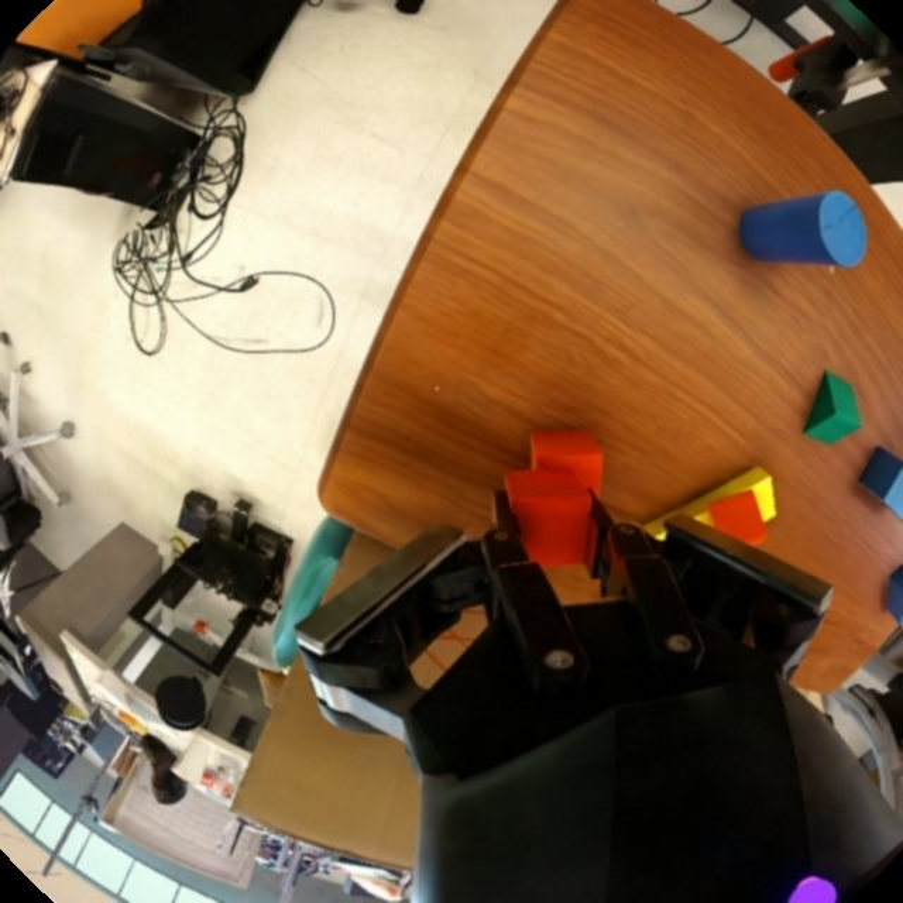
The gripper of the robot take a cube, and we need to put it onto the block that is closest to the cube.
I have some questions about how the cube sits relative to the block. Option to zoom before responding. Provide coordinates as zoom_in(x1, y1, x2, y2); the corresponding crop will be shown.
zoom_in(420, 360, 660, 600)
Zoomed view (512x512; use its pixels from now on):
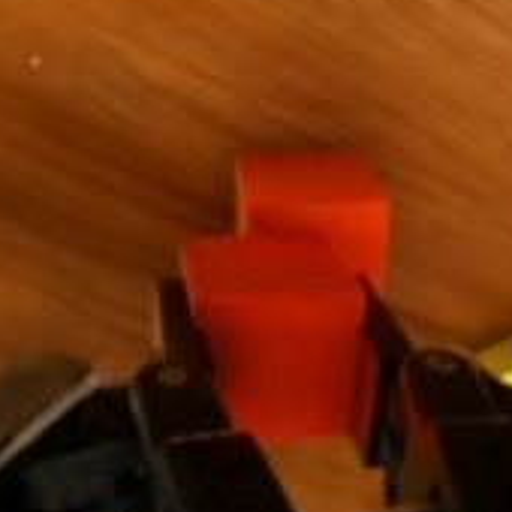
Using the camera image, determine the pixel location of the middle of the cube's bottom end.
(253, 300)
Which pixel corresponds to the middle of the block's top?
(317, 270)
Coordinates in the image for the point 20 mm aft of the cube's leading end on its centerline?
(269, 345)
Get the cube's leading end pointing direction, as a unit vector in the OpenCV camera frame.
[0.04, -0.30, 0.95]
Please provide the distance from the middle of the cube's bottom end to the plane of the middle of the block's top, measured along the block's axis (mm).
3.0
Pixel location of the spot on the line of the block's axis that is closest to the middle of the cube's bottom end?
(319, 277)
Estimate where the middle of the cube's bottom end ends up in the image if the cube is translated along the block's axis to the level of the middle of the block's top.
(252, 292)
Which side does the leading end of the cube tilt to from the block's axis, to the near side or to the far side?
Far side
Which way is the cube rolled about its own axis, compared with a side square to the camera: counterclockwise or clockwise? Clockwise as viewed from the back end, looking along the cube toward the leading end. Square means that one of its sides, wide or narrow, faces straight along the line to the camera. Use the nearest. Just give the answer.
Clockwise
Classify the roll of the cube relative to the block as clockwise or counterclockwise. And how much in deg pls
1 degree clockwise
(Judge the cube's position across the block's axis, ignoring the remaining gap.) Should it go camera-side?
Yes.
